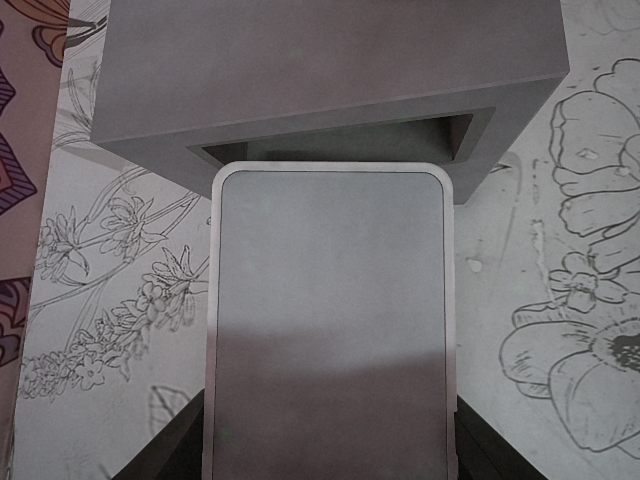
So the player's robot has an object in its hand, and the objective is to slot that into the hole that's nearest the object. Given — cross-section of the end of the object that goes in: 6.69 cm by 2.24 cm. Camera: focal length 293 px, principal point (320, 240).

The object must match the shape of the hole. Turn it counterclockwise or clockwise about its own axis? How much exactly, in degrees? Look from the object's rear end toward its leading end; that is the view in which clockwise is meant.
14.0° counterclockwise

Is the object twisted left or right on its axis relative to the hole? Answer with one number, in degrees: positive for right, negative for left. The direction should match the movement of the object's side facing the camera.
14.0

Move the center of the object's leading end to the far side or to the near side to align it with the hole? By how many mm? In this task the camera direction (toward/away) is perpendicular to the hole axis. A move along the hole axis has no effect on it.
5.6 mm to the near side

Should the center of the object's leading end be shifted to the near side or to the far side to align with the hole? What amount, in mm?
5.6 mm to the near side

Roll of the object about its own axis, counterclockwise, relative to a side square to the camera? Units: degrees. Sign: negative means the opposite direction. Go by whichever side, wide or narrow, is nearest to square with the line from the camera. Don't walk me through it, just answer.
-1.5

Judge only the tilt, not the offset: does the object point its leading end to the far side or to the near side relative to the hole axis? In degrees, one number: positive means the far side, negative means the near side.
-5.5

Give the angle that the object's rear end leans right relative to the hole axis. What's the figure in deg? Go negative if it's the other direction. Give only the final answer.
-0.1

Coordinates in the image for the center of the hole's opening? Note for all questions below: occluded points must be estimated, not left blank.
(332, 155)

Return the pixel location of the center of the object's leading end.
(331, 172)

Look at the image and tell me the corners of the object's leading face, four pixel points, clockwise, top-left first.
(223, 159), (441, 161), (416, 182), (244, 181)

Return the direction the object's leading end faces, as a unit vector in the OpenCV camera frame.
[0.01, -1.00, 0.07]

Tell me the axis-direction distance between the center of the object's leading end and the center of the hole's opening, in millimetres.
3.1

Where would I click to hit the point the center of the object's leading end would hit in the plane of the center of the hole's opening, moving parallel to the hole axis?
(331, 163)

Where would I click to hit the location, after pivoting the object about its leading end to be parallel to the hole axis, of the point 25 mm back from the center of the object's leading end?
(330, 251)
